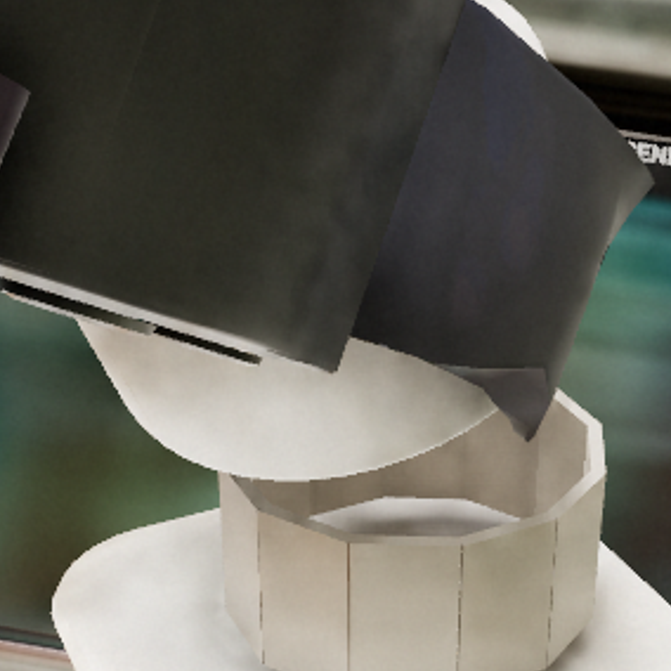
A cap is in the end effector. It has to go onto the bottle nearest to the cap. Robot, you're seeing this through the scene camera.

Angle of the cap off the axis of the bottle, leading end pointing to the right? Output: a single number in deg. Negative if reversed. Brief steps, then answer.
Leading end at (359, 296)
10 mm back along its center line: (323, 212)
If it were straight, that would be at (359, 189)
The difference has a component of 34.9 px to the left
At about 12.25 px/mm, that's 34.9 / 12.25 = 2.8 mm
Its top leans asin(2.8 / 10) = 16° that way, so its leading end points to the right
Answer: 16

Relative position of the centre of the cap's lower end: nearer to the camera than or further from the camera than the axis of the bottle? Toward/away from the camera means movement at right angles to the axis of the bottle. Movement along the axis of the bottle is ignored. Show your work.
Leading end at (359, 296), bottle at (418, 441)
Gap along the axis ≈ 17.1 mm
Pushed straight on, it lands at (360, 462)
Its miss has a component of 20.6 px nearer to the camera
Scale that way ≈ 5.31 px/mm
Offset = 20.6 / 5.31 = 3.9 mm
Answer: nearer

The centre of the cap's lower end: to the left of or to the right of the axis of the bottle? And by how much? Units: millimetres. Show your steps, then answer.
Leading end at (359, 296), bottle at (418, 441)
Gap along the axis ≈ 17.1 mm
Pushed straight on, it lands at (360, 462)
Its miss has a component of 57.8 px to the left
Scale that way ≈ 10.72 px/mm
Offset = 57.8 / 10.72 = 5.4 mm
Answer: left, 5.4 mm

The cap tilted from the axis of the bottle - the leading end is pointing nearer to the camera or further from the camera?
further
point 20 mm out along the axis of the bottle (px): (421, 251)
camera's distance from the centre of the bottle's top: 14.2 cm
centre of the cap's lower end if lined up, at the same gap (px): (421, 280)
